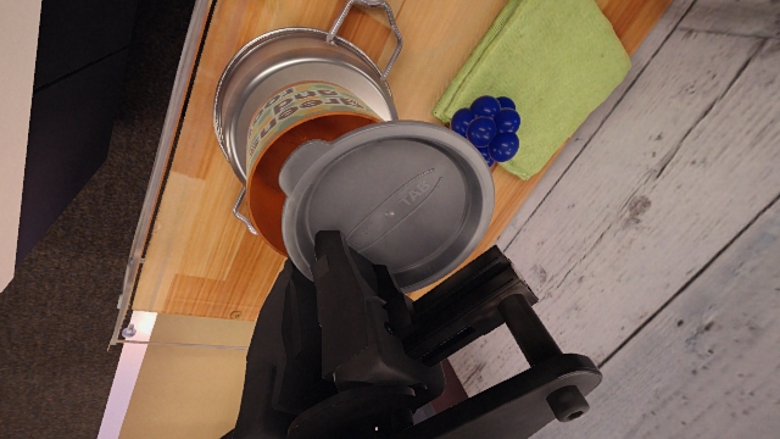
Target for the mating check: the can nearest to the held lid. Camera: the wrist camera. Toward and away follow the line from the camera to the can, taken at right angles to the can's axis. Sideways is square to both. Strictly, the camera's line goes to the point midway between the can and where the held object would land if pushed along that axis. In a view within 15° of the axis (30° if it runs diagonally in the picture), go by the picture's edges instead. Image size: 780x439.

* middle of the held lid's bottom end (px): (389, 214)
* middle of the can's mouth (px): (339, 198)
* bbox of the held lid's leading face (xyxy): [303, 134, 469, 273]
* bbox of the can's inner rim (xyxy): [249, 114, 416, 263]
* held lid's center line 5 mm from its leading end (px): (393, 223)
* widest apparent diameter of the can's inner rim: 169 px
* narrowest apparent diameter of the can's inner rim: 145 px
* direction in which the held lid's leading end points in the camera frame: [-0.22, -0.59, 0.78]
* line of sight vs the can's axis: 32 degrees
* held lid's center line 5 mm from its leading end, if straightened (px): (395, 222)

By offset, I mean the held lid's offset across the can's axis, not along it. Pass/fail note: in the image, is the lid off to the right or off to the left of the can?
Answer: Off to the right

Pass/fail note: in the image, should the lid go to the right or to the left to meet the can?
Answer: To the left

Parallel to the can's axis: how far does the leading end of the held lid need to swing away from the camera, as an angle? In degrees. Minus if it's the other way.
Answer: 0
